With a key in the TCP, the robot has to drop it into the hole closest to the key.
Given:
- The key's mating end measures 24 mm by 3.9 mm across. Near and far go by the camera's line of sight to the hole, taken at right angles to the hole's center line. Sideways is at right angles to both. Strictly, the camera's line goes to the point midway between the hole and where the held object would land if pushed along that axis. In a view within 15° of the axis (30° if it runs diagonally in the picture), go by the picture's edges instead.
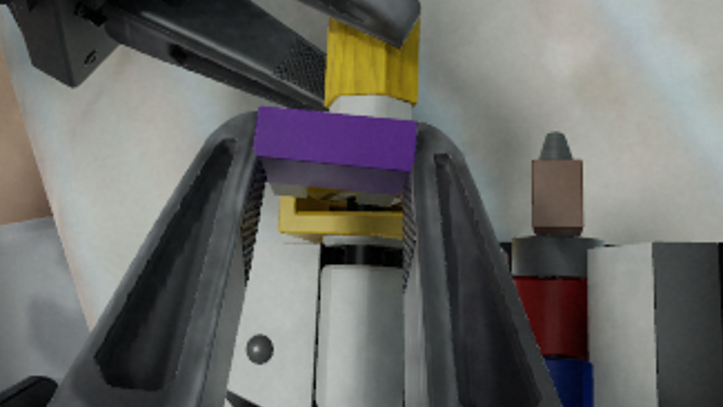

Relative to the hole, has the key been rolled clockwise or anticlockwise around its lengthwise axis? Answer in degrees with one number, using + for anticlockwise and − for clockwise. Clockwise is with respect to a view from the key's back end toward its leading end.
-2
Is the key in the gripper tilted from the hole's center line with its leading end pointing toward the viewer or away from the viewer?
Away
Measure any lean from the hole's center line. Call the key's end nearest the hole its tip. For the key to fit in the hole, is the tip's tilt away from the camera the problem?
Yes
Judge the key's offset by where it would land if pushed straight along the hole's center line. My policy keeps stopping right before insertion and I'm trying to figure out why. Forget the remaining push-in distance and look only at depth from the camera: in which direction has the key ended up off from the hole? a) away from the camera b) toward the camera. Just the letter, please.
a
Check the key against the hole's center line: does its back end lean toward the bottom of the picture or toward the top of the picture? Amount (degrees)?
Up, 10 deg
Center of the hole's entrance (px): (349, 200)
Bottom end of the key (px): (332, 194)
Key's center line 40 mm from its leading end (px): (335, 142)
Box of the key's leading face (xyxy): [277, 182, 387, 206]
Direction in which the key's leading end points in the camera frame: [0.00, 0.24, 0.97]
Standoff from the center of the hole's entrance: 6 mm
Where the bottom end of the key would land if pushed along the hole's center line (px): (340, 199)
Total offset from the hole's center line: 2 mm
